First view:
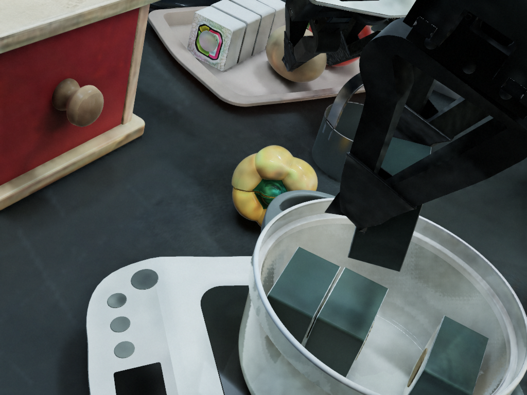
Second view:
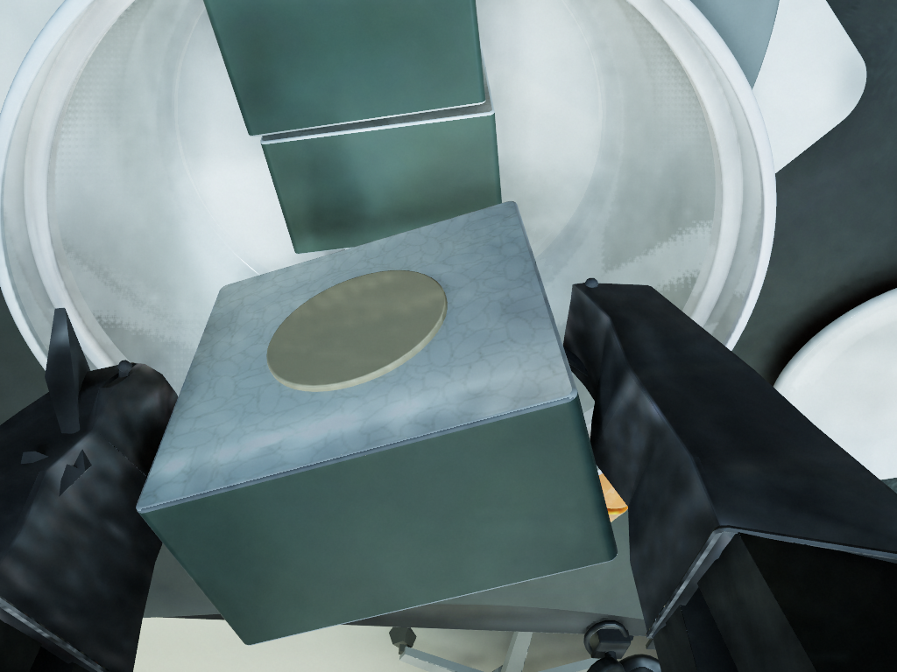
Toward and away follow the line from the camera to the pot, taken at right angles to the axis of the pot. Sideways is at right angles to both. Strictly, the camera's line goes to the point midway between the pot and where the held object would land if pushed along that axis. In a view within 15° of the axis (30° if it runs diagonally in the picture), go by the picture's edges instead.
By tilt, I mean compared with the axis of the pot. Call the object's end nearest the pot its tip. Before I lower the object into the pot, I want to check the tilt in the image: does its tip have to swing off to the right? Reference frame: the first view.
No
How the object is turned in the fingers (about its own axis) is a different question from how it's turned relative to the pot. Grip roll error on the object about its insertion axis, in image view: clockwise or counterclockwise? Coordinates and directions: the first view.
counterclockwise
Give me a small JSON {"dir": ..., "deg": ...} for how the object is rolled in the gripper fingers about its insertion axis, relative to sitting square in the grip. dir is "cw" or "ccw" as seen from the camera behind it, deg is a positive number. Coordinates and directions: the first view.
{"dir": "ccw", "deg": 13}
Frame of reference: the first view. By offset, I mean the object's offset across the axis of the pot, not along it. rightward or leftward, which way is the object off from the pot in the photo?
leftward
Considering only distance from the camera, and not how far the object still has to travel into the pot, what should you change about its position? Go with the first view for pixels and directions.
Move it closer to the camera
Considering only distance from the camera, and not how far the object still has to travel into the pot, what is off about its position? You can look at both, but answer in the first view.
It is too far from the camera
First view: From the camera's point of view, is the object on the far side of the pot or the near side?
The far side
